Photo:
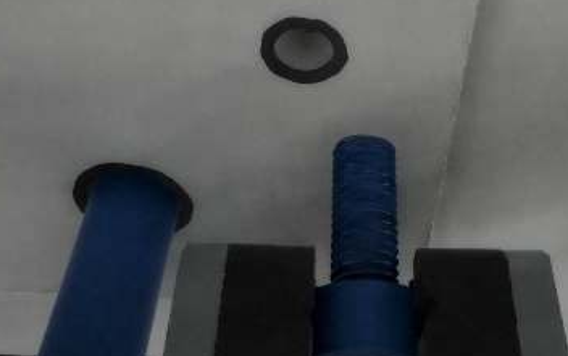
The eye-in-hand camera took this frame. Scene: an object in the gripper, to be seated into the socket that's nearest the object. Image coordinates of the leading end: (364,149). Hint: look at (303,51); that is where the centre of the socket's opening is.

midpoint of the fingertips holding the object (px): (363,261)
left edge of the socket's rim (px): (273,50)
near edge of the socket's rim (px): (304,27)
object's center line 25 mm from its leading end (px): (363,337)
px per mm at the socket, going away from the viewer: 5.3
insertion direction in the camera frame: [0.03, -0.74, 0.67]
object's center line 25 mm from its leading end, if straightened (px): (362,318)
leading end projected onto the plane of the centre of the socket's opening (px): (365,54)

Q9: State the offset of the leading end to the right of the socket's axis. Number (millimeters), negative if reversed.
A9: 9

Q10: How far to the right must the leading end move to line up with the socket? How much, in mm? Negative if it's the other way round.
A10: -9

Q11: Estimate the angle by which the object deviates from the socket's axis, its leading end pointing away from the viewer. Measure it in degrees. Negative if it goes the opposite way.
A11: -12

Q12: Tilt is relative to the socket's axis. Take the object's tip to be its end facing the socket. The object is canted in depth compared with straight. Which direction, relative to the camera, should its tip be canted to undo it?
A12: Away from the camera
